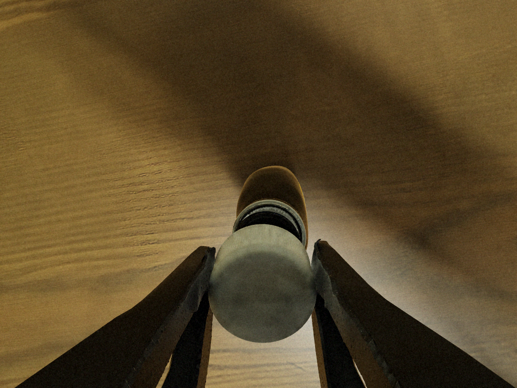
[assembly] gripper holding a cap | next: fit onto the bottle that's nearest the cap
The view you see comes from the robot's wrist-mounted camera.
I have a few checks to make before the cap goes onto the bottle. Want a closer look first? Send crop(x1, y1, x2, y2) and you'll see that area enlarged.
crop(190, 190, 350, 350)
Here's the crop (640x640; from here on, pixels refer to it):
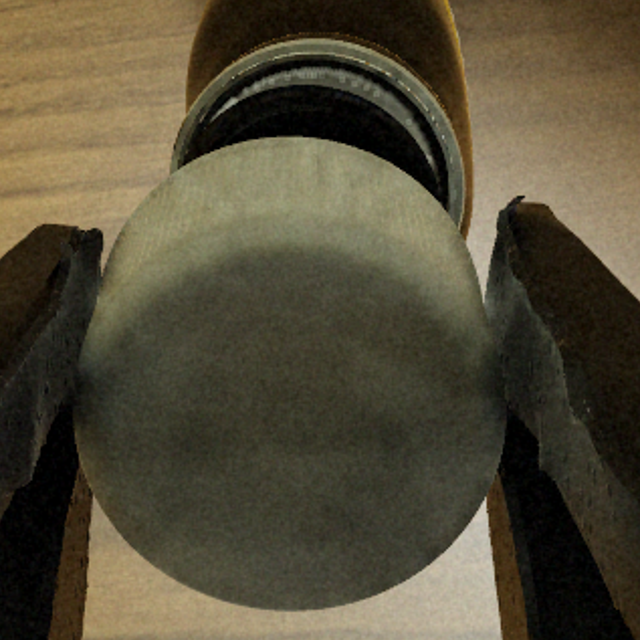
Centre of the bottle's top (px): [305, 221]
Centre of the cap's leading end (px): [289, 318]
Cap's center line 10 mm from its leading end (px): [289, 383]
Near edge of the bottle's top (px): [342, 90]
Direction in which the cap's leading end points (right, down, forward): [0.01, -0.21, 0.98]
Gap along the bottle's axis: 15 mm
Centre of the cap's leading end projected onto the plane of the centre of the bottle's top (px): [305, 261]
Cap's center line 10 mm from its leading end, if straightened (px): [276, 368]

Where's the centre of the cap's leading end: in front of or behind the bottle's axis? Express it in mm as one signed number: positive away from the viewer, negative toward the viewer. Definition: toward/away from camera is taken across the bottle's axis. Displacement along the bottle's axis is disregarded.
4

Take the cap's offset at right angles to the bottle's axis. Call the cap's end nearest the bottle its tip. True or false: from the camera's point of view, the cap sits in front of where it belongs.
False

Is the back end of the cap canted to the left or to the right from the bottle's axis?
Right

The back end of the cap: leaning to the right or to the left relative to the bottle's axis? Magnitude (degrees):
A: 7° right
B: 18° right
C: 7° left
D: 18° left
A

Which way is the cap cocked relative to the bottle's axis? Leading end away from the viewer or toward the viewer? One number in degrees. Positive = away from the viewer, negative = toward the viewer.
-5
